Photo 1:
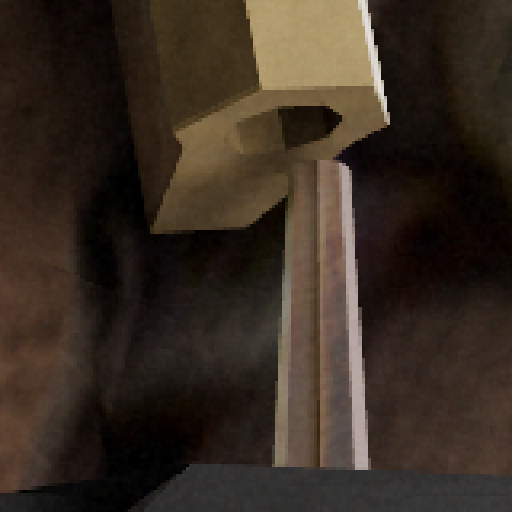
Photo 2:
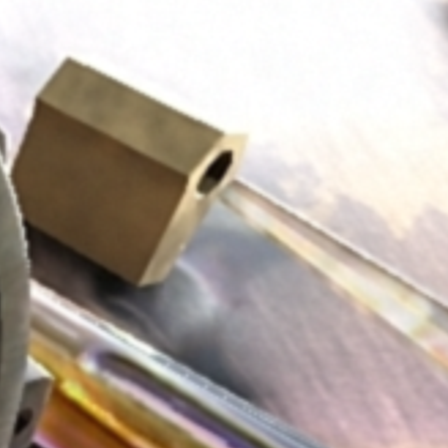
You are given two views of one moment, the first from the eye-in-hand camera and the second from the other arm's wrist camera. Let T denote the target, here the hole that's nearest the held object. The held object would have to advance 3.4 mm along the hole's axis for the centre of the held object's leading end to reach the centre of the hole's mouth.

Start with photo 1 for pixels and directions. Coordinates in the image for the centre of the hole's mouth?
[283, 129]
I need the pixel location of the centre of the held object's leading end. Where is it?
[319, 170]
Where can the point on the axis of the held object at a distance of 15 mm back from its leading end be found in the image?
[319, 318]
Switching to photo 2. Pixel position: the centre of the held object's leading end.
[230, 189]
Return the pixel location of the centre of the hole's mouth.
[214, 174]
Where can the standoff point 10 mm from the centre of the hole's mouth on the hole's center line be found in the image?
[253, 194]
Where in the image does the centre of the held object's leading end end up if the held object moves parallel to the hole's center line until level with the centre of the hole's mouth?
[217, 182]
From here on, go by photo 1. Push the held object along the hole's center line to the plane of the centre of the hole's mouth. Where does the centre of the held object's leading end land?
[312, 137]
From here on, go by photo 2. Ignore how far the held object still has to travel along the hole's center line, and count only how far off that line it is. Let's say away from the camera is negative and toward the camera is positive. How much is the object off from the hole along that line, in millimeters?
-4.4 mm
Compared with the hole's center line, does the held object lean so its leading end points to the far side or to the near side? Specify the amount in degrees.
8° to the far side
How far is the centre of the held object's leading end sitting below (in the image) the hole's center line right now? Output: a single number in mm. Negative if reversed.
1.3
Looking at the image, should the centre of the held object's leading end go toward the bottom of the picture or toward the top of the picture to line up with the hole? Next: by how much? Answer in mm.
1.3 mm up
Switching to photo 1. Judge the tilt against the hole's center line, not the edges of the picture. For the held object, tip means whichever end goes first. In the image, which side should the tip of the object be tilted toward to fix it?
Left
